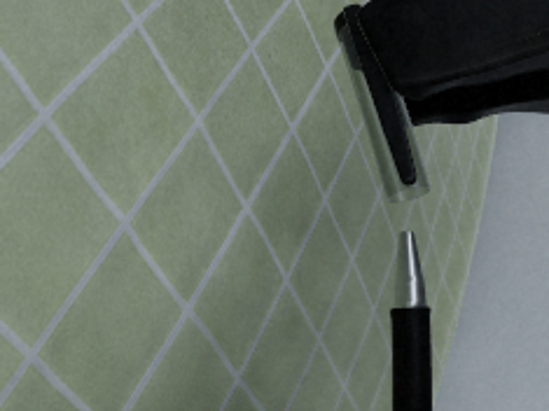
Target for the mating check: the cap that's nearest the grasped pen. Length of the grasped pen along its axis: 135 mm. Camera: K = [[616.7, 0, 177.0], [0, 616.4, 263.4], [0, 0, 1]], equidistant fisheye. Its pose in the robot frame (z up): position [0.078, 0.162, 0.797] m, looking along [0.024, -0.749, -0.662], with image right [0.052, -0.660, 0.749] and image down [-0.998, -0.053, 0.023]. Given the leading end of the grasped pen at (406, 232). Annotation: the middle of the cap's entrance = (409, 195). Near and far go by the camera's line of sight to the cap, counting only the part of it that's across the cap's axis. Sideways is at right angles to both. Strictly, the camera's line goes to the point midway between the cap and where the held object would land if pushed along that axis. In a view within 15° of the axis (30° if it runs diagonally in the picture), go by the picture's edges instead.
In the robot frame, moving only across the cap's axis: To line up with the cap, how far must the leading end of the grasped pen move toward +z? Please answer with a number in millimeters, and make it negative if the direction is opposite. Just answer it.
+2.8
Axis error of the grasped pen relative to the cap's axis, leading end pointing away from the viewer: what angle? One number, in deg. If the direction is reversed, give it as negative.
-3
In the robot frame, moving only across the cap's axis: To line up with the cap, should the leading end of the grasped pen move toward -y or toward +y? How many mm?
0.8 mm +y
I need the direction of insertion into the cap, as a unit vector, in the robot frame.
[0.95, 0.00, -0.30]
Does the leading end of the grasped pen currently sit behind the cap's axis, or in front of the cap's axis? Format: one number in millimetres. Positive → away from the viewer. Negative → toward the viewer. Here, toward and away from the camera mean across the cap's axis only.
+1.6
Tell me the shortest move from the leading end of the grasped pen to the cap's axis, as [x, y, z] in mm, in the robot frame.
[0.9, 0.8, 2.8]
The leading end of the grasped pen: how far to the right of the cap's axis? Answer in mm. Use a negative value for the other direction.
-2.6
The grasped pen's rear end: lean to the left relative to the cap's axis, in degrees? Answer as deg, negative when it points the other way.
+11
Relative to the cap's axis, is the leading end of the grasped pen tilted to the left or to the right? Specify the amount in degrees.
11° right
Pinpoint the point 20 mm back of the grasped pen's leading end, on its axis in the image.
(411, 330)
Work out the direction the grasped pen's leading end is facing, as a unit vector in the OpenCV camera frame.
[-0.02, -0.99, 0.10]
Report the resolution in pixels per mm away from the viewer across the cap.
1.2
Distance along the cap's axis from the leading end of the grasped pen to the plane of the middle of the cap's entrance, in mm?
6.9 mm
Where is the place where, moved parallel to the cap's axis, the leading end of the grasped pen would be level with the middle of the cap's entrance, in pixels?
(397, 200)
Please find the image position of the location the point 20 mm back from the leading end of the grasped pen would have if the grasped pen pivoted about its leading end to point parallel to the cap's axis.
(429, 328)
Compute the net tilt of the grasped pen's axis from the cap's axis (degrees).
11
